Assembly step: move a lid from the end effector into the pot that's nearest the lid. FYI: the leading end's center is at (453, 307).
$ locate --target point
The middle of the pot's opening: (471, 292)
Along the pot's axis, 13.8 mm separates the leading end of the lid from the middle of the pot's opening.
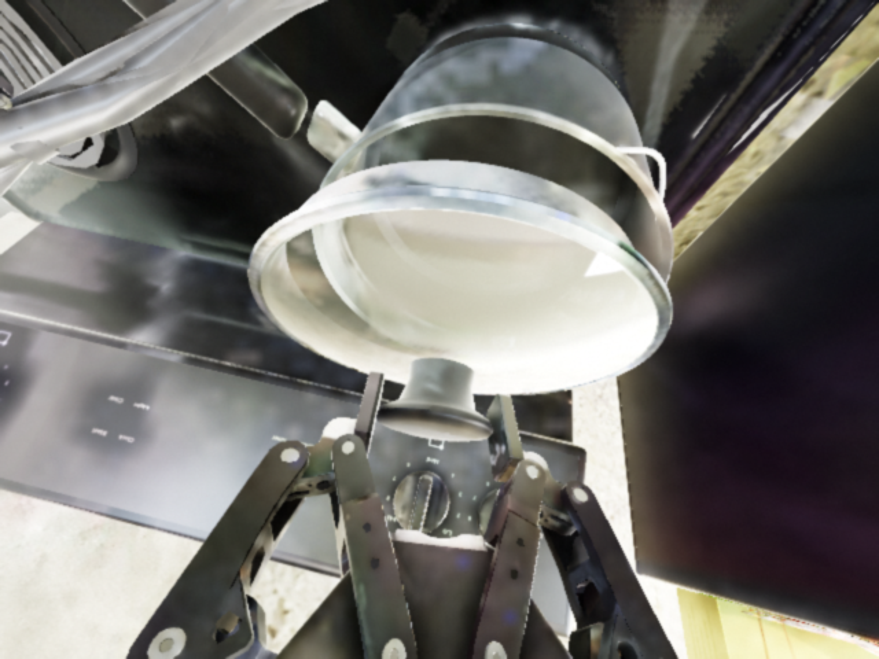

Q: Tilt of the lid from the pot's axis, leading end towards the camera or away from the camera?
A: Towards

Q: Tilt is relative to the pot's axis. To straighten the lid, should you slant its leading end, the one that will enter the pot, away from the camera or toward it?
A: away

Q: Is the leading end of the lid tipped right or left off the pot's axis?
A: Left
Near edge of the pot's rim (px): (515, 115)
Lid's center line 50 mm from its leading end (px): (442, 386)
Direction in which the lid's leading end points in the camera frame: [0.13, -0.89, 0.44]
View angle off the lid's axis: 59.2°
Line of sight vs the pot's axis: 50.7°
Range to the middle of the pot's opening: 19.4 cm
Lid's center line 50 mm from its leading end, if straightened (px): (435, 382)
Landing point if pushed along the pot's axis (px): (457, 290)
